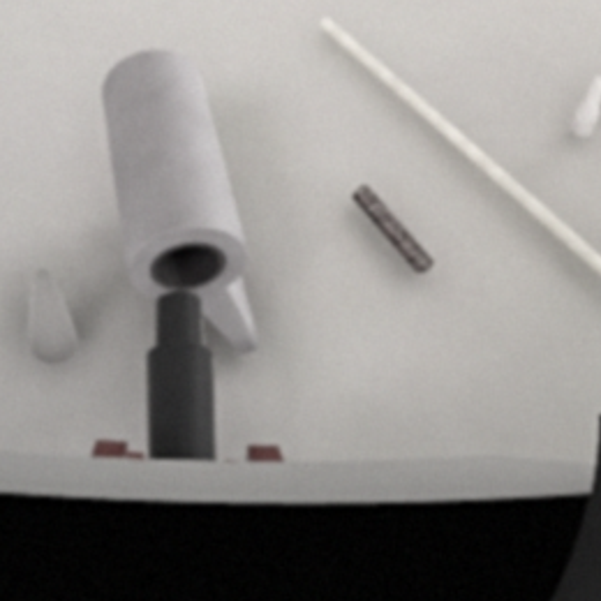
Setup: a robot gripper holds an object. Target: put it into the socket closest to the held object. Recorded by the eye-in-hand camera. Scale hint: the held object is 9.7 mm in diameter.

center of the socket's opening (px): [188, 266]
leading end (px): [178, 303]
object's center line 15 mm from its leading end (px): [180, 396]
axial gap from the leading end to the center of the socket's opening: 10.3 mm
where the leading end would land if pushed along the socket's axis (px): [167, 249]
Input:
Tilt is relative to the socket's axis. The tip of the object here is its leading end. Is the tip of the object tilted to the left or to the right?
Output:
The tip is tilted to the right.
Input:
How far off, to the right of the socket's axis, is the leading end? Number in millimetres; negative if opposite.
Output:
-2.6
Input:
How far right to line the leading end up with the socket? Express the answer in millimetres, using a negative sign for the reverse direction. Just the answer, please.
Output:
2.6
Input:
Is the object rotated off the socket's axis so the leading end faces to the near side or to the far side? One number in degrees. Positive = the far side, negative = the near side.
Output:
-4
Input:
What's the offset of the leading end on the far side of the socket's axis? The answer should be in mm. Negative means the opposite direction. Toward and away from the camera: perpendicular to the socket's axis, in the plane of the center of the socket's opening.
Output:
-5.4
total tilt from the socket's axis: 10°
